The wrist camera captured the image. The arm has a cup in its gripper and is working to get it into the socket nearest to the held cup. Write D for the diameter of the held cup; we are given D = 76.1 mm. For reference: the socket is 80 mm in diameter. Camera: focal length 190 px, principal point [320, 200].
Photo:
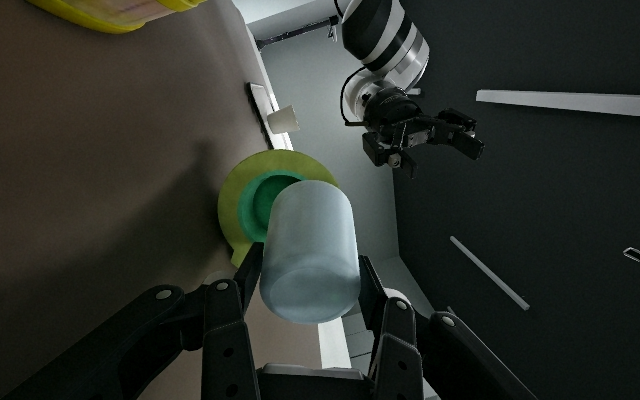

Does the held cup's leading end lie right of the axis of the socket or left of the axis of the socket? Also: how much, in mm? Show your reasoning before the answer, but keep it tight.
Leading end at [311, 217], socket at [281, 214]
Gap along the axis ≈ 15.0 mm
Pushed straight in, it lands at [312, 213]
Its miss has a component of 28.3 px right
Scale that way ≈ 0.99 px/mm
Offset = 28.3 / 0.99 = 28.6 mm
=> 28.6 mm right
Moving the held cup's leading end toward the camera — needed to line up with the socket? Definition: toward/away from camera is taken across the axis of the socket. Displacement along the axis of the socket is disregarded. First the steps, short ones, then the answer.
Leading end at [311, 217], socket at [281, 214]
Gap along the axis ≈ 15.0 mm
Pushed straight in, it lands at [312, 213]
Its miss has a component of 9.9 px toward the camera
Scale that way ≈ 0.95 px/mm
Offset = 9.9 / 0.95 = 10.4 mm
=> No
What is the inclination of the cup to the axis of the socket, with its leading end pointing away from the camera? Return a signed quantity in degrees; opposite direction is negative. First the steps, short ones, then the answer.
Leading end at [311, 217]
50 mm back along its center line: [311, 255]
If it were straight, that would be at [310, 239]
The difference has a component of 16.2 px away from the camera
At about 1.35 px/mm, that's 16.2 / 1.35 = 12.0 mm
Its rear end leans asin(12.0 / 50) = 14° that way, so its leading end points toward the camera
=> -14
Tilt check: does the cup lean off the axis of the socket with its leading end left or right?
Left
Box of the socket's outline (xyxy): [241, 175, 321, 250]
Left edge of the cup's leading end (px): [271, 207]
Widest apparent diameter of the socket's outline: 80 px
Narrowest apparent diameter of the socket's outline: 75 px
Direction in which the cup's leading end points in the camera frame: [-0.03, -0.44, 0.90]
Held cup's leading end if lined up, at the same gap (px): [279, 219]
